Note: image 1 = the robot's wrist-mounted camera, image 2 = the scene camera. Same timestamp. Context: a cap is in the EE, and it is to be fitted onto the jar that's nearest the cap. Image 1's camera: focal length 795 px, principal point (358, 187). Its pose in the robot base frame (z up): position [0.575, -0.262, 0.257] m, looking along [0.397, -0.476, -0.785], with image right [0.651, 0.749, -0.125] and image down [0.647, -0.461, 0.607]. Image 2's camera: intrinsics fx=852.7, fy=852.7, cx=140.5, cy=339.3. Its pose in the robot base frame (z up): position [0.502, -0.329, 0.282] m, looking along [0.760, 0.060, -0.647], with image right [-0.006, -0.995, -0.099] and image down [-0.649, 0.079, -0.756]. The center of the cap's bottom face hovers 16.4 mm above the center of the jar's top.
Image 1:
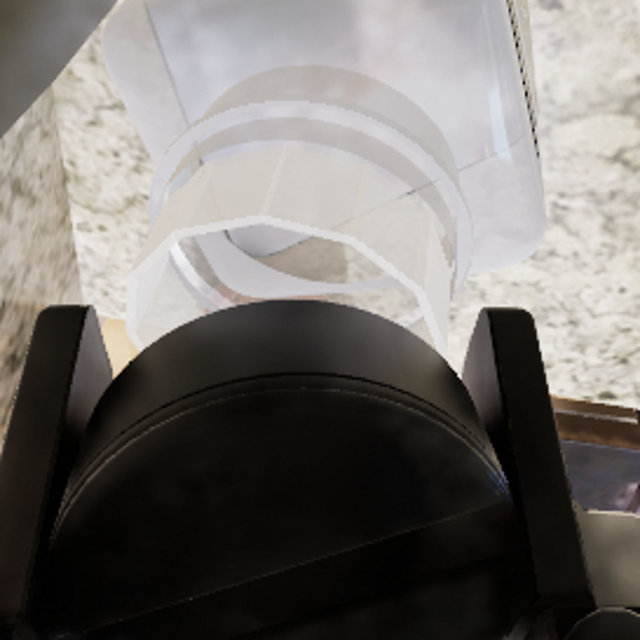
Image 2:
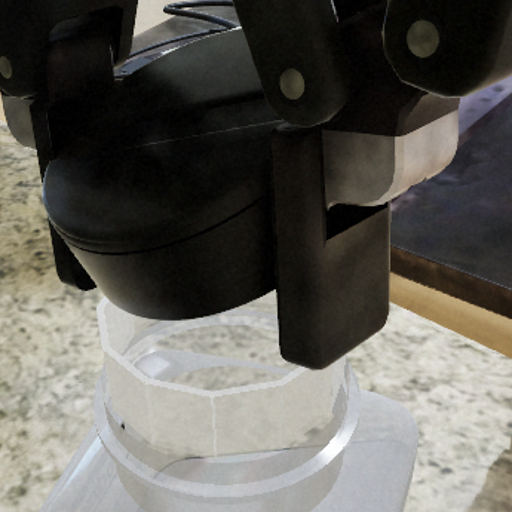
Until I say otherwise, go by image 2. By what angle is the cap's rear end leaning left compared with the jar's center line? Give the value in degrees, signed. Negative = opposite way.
+21
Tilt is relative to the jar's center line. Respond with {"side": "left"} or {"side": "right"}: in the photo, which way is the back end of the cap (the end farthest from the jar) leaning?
{"side": "left"}
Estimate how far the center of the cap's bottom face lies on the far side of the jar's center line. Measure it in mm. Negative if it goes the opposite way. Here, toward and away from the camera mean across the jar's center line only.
+7.7
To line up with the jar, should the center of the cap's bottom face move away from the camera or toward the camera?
toward
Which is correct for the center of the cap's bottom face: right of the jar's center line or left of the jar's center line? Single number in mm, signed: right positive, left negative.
+1.5
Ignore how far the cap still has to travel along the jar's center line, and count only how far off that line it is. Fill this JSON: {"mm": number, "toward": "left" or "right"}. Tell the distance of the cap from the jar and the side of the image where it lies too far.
{"mm": 1.5, "toward": "right"}
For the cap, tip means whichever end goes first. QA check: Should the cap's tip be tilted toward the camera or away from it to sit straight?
The tip should be tilted 5° toward the camera.
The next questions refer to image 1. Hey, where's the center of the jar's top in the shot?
(281, 341)
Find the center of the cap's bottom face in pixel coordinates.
(286, 473)
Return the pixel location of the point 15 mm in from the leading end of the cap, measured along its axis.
(290, 562)
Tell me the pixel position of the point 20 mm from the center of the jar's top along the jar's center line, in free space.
(249, 463)
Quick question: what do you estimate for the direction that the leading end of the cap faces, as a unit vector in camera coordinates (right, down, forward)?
[-0.11, -0.35, 0.93]
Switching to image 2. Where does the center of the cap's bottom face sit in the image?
(223, 211)
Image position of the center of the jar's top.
(219, 308)
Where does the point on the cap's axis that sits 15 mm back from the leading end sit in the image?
(189, 147)
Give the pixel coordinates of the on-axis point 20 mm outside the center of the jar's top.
(215, 217)
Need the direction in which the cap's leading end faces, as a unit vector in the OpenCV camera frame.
[0.45, 0.63, 0.63]
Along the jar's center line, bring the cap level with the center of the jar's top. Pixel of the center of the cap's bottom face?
(226, 283)
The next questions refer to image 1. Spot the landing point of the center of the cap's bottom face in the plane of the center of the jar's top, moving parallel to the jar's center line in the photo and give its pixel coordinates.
(308, 375)
